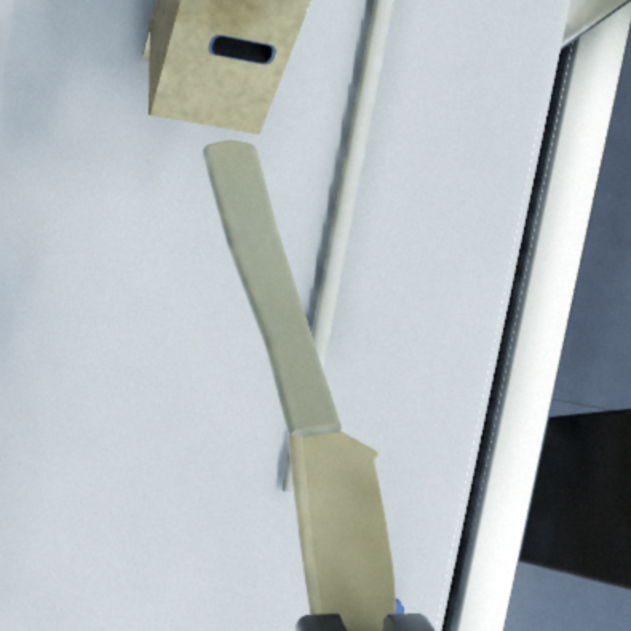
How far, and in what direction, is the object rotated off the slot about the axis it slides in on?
8 degrees counterclockwise
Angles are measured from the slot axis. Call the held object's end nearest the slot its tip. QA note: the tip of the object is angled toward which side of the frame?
Left
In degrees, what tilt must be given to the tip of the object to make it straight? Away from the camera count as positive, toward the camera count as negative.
-7°
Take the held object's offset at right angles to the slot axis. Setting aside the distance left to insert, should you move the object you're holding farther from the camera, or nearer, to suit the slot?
Nearer
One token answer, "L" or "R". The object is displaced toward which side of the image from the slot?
L
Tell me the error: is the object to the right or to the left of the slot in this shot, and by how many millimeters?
To the left, 3.8 millimeters
